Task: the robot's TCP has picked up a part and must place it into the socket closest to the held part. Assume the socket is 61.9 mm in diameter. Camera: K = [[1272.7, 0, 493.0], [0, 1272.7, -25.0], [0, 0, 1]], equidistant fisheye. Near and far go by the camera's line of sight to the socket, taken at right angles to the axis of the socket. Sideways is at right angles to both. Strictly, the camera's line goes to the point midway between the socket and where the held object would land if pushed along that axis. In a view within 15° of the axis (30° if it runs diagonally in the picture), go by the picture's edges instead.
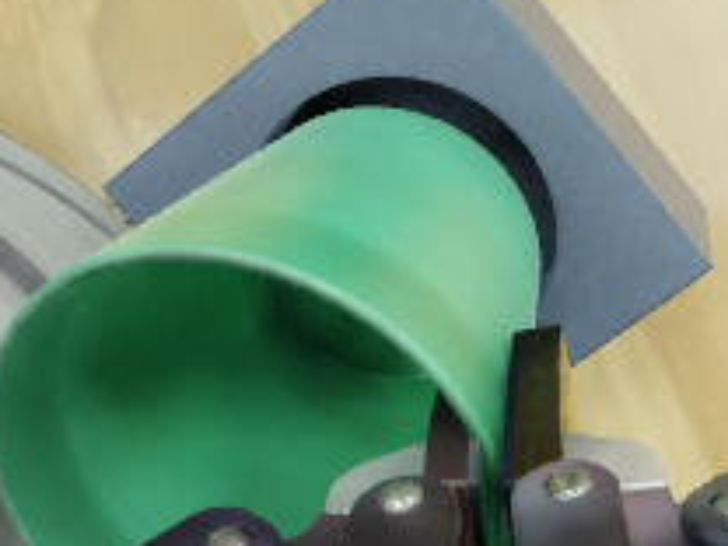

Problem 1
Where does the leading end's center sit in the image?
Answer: (389, 249)
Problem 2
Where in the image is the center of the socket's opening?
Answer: (396, 233)
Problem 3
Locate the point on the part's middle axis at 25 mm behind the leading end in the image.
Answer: (352, 308)
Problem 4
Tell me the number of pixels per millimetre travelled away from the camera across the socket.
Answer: 4.8
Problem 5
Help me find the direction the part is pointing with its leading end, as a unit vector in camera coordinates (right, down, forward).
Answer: [0.17, -0.20, 0.96]
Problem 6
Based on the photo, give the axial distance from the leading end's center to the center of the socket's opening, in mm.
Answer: 7.8
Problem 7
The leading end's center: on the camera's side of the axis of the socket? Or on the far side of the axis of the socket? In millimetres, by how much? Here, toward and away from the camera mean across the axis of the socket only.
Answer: 0.4 mm to the far side
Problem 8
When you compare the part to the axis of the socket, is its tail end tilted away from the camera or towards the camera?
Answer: Away
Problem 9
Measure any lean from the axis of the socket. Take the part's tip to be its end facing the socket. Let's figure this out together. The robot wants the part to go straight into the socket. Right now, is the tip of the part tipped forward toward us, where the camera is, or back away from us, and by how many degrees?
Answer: Forward toward us, 5 degrees.
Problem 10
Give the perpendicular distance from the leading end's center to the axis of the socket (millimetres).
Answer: 0.6
